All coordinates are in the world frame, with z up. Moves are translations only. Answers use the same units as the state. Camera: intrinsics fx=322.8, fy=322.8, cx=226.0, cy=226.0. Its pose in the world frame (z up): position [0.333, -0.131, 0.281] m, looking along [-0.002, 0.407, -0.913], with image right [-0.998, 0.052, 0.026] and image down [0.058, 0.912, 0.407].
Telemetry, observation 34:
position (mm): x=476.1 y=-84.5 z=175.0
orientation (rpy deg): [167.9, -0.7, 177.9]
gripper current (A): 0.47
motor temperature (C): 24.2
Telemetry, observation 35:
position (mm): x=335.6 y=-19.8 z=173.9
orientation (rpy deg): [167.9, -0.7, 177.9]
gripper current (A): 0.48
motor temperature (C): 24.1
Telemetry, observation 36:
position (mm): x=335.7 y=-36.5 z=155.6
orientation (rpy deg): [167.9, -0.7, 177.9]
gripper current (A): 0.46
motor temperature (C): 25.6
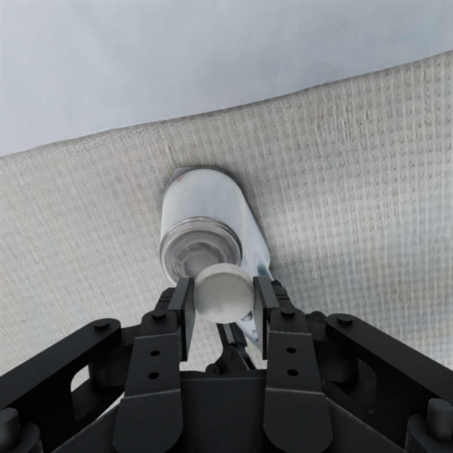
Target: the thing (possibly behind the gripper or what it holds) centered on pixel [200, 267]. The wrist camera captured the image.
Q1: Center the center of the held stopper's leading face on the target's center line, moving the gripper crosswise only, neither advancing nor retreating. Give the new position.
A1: x=350.6 y=-25.3 z=155.6
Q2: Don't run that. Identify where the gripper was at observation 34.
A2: x=476.1 y=-84.5 z=175.0
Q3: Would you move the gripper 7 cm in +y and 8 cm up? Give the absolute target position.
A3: x=335.7 y=33.5 z=235.6
